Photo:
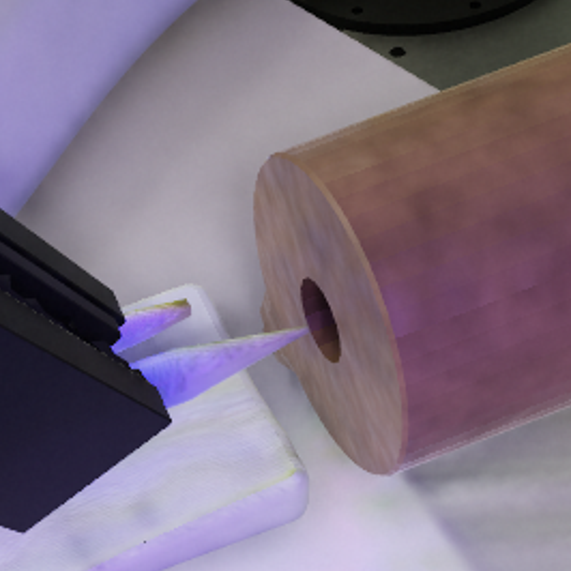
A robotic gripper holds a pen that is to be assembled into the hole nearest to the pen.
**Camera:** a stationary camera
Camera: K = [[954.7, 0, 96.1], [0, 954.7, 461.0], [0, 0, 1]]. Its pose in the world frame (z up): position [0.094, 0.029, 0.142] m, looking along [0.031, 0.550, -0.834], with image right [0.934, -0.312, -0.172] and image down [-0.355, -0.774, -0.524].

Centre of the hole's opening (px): (320, 320)
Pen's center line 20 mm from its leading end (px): (181, 374)
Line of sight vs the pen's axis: 74°
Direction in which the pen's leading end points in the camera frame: [0.94, -0.34, 0.02]
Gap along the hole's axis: 1.7 mm
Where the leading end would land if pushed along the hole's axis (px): (317, 325)
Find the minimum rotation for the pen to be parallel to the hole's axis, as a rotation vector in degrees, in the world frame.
[0, 0, 1]
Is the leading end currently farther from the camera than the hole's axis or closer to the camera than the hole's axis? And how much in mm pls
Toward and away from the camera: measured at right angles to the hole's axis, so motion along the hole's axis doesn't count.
Farther, 1.8 mm
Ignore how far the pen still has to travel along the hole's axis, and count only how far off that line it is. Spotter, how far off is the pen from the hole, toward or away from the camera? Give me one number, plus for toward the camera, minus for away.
-1.8 mm
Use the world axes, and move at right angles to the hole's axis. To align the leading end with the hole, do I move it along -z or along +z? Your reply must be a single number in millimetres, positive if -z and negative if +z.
-1.7
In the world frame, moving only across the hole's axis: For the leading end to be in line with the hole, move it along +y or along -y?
-y
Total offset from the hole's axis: 1.9 mm
